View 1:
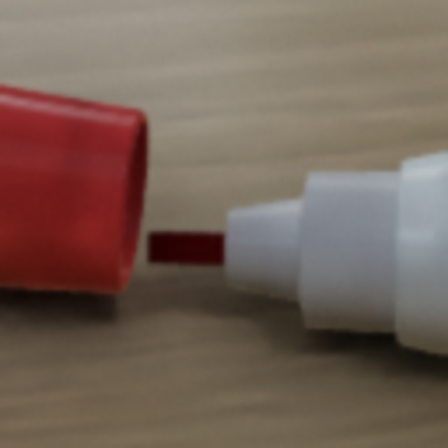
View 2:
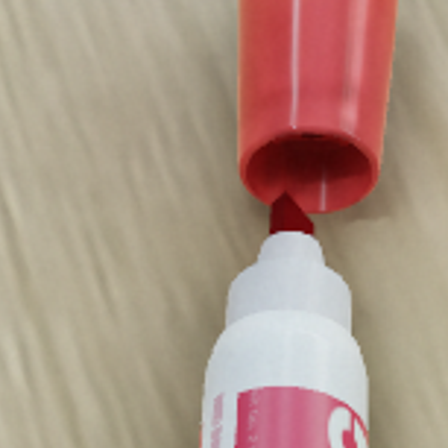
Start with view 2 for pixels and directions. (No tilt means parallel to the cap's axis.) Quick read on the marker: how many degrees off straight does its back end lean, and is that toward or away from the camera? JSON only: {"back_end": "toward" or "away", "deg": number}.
{"back_end": "toward", "deg": 6}
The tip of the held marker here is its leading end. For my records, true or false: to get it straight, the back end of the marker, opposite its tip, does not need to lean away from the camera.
False
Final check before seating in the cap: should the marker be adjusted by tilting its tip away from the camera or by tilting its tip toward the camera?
It should be adjusted by tilting its tip 6° toward the camera.
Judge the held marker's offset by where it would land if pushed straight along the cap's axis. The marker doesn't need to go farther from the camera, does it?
No, it doesn't.
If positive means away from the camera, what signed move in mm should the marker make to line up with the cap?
-3 mm
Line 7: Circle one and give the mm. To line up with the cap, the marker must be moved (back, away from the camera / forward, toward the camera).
Forward, toward the camera, 3 mm
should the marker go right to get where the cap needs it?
yes
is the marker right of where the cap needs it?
no
